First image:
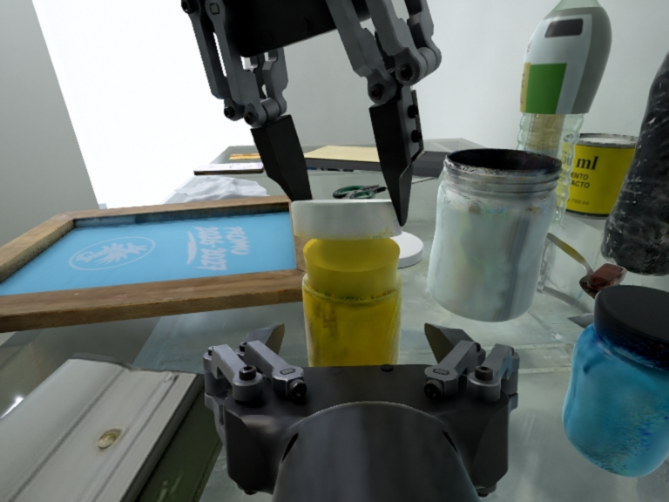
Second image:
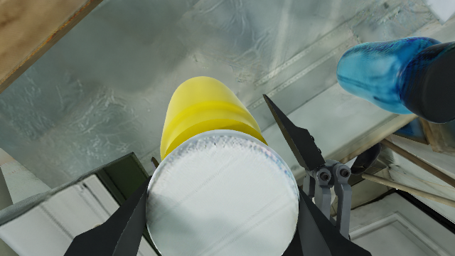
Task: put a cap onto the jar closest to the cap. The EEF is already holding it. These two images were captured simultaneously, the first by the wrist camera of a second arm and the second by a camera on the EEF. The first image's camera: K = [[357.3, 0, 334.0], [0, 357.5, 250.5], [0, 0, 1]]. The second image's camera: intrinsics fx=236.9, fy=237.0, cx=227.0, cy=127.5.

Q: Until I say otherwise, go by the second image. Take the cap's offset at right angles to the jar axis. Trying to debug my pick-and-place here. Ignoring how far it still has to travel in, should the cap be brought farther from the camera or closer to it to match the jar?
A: Closer
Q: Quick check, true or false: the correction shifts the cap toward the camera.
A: True
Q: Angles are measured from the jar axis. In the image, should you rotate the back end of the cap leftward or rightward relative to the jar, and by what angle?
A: Rightward, 4°
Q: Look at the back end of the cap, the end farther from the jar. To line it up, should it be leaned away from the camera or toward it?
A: Away
